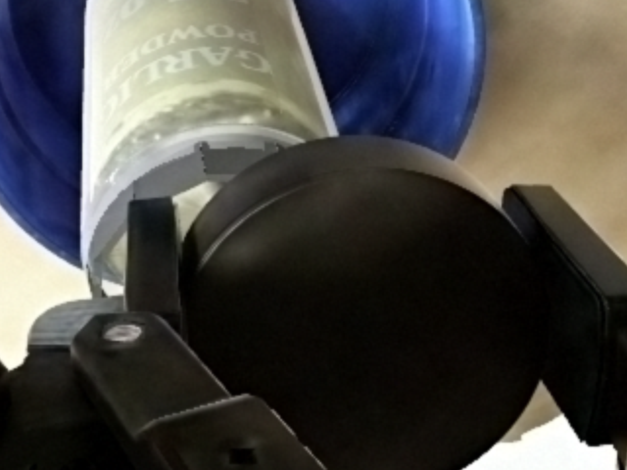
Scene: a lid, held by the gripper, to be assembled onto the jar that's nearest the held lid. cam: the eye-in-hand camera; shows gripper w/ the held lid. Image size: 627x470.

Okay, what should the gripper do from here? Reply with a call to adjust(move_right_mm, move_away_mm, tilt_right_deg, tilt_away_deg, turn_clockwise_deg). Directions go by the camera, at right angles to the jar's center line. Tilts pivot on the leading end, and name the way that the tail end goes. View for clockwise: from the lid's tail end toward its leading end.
adjust(-16.6, 5.5, -2, 11, 0)
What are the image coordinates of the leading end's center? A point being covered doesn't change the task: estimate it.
(346, 299)
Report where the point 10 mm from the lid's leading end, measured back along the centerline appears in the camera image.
(361, 333)
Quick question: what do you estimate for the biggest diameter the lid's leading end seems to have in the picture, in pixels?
356 px
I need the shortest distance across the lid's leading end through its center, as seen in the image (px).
310 px
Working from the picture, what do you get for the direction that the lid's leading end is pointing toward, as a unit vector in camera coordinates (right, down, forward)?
[-0.06, -0.33, 0.94]
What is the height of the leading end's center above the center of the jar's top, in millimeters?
14.5 mm
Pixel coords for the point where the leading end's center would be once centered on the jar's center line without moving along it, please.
(244, 352)
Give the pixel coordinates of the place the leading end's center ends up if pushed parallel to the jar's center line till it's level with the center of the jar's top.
(327, 240)
